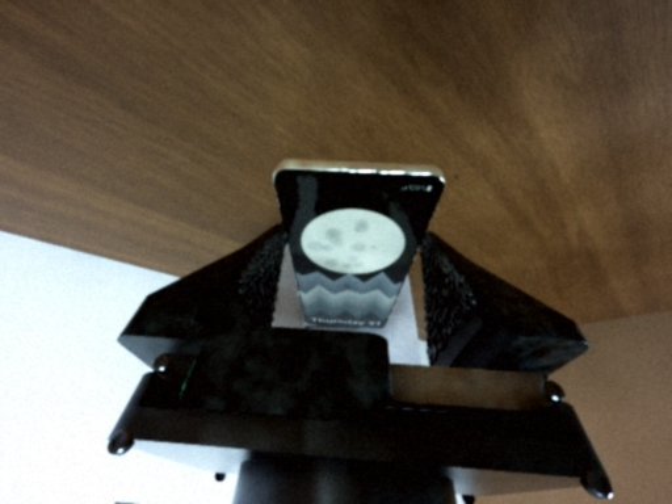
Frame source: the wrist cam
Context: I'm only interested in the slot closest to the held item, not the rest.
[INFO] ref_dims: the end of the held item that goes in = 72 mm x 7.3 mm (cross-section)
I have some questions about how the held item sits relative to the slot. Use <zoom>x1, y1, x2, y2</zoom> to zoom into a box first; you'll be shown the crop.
<zoom>230, 120, 460, 350</zoom>
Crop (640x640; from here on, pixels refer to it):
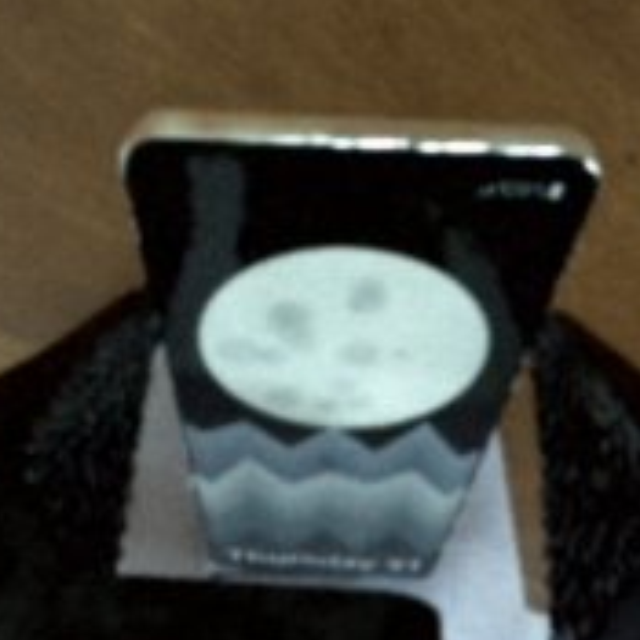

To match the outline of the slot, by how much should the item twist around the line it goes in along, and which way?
Anticlockwise, 3°.

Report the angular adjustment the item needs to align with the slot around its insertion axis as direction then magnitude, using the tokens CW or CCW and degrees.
CCW 3

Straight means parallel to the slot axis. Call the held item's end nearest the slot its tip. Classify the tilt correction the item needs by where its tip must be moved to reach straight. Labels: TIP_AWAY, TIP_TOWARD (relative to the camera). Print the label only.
TIP_AWAY

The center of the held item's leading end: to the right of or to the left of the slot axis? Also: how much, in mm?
right, 2 mm

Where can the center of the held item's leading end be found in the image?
(320, 564)

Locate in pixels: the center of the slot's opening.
(315, 563)

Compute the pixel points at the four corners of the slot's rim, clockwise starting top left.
(203, 550), (427, 550), (429, 577), (201, 577)

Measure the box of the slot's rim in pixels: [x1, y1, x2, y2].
[201, 550, 429, 577]

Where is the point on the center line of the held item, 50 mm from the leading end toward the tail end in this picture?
(327, 494)

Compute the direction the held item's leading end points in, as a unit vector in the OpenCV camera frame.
[-0.01, 0.60, 0.80]

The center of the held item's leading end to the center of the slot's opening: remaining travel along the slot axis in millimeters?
Can't tell exactly at this size: roughly 0 to 22 mm. A closer look would help.

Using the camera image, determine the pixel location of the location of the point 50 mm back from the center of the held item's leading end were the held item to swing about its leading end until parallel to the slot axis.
(326, 512)

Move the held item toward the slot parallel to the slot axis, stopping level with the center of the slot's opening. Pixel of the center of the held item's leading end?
(320, 564)
